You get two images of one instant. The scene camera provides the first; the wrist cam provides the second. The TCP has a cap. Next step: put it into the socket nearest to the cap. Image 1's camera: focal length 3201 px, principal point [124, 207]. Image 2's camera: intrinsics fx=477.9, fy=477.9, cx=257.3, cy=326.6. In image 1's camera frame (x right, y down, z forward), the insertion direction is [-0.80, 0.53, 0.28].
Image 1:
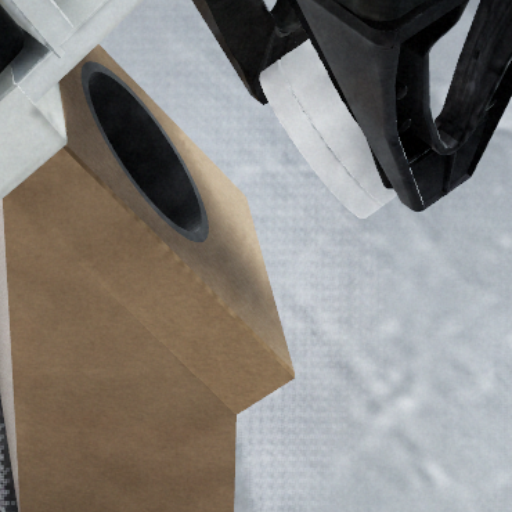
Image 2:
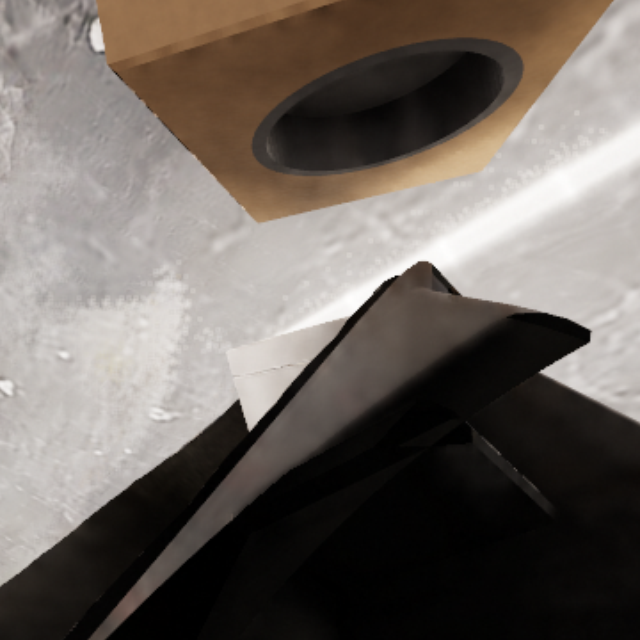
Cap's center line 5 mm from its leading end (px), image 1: [335, 129]
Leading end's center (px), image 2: [315, 326]
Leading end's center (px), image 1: [312, 146]
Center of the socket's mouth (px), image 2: [378, 124]
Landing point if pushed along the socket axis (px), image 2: [286, 167]
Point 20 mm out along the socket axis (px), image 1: [236, 90]
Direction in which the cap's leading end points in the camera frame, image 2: [-0.26, -0.96, 0.05]
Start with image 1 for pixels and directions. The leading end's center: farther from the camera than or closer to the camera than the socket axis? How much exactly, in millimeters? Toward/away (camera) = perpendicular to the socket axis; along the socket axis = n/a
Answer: Closer, 7.5 mm
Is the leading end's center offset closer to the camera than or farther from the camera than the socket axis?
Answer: Closer
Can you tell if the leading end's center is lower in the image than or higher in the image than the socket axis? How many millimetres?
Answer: Lower, 15.3 mm
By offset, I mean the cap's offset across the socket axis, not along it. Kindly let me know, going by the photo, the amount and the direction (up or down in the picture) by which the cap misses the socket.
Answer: Down, 15.3 mm
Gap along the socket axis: 27.5 mm
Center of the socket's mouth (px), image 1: [145, 151]
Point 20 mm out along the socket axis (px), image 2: [404, 256]
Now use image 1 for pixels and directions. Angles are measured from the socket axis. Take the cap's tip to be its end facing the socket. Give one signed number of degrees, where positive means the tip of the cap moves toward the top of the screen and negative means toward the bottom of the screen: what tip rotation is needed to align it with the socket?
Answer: 2.3
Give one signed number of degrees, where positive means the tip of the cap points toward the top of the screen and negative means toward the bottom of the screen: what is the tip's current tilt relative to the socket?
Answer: -2.3
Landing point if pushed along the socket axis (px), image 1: [183, 230]
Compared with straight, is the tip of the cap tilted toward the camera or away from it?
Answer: The tip is tilted 4.6° toward the camera.
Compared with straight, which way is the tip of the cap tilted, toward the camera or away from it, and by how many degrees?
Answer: Toward the camera, 4.6°
